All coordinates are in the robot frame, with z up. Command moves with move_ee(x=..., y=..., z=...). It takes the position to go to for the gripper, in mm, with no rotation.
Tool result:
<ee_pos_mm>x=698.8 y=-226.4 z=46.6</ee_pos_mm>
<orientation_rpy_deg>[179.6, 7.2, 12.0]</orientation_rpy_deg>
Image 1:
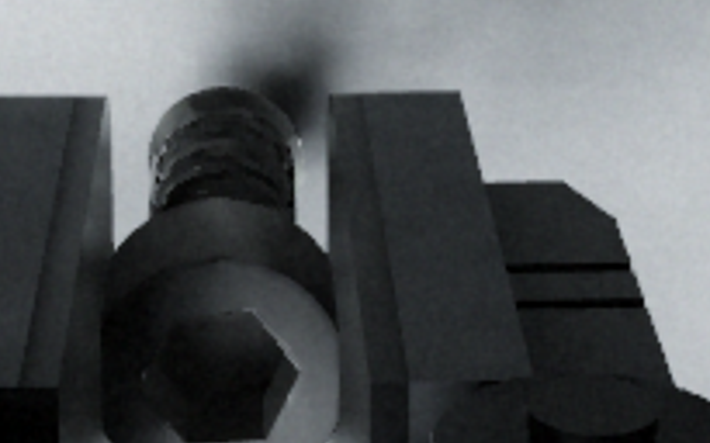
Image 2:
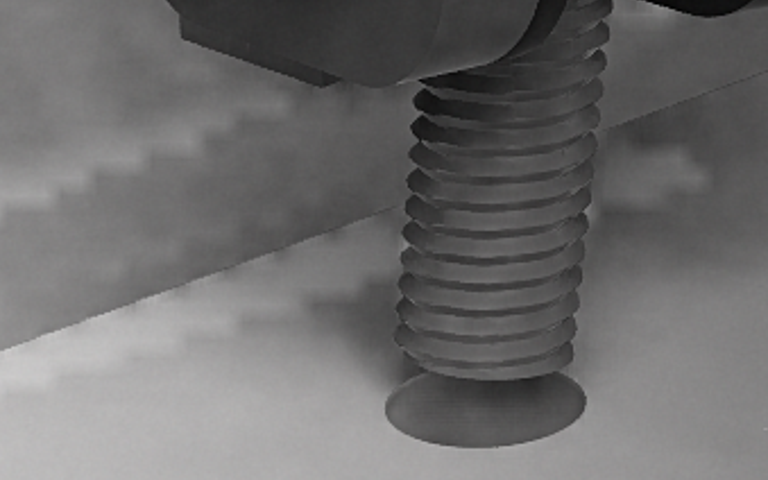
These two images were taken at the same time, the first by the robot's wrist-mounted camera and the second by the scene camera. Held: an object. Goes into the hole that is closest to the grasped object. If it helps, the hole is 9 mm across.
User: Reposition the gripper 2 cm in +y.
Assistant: move_ee(x=698.8, y=-206.4, z=46.6)
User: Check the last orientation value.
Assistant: [179.6, 7.2, 12.0]
